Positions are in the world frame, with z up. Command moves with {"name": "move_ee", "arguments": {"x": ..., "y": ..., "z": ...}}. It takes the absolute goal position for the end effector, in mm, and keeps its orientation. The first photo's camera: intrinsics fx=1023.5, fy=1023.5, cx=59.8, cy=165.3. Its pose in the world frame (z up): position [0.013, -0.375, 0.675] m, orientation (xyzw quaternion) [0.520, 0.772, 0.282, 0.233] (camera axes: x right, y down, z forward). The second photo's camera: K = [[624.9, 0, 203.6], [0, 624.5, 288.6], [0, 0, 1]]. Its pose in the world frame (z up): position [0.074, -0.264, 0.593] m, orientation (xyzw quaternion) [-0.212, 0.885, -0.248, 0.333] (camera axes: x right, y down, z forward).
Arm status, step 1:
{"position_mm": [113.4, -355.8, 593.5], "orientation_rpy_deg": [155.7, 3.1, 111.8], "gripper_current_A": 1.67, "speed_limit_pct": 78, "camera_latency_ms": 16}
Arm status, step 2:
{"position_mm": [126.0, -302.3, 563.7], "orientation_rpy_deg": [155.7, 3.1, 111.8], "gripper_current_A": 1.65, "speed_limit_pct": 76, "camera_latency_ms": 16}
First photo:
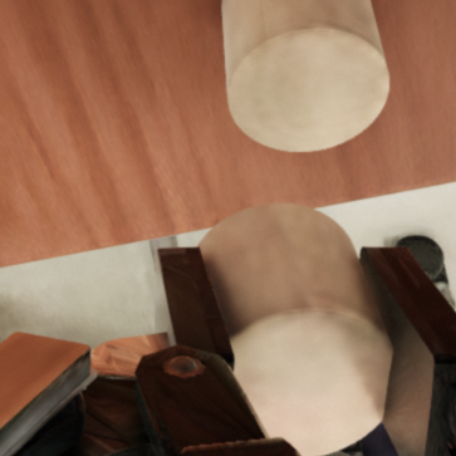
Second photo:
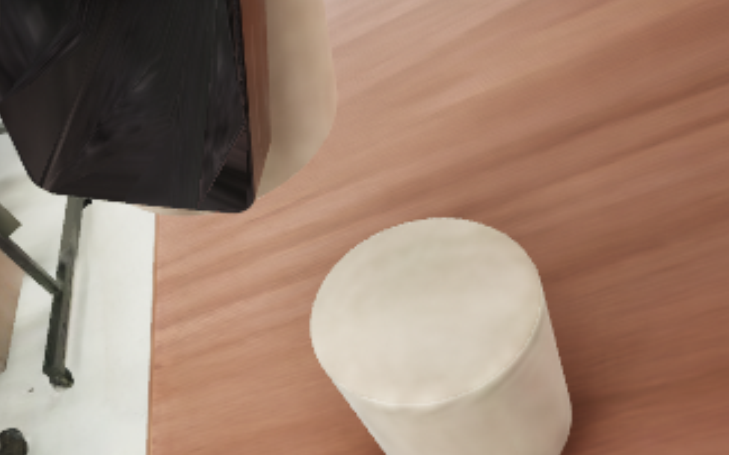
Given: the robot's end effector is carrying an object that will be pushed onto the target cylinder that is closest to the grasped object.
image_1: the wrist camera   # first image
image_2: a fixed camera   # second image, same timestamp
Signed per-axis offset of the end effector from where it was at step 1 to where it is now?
[12.6, 53.5, -29.8]
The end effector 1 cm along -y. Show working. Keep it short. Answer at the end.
Now at [126.0, -302.3, 563.7]
Move by [0.0, -10.0, 0.0]
x: 126.0 + 0.0 = 126.0
y: -302.3 - 10.0 = -312.3
z: 563.7 + 0.0 = 563.7
Final answer: {"name": "move_ee", "arguments": {"x": 126.0, "y": -312.3, "z": 563.7}}
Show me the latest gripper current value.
1.65 A
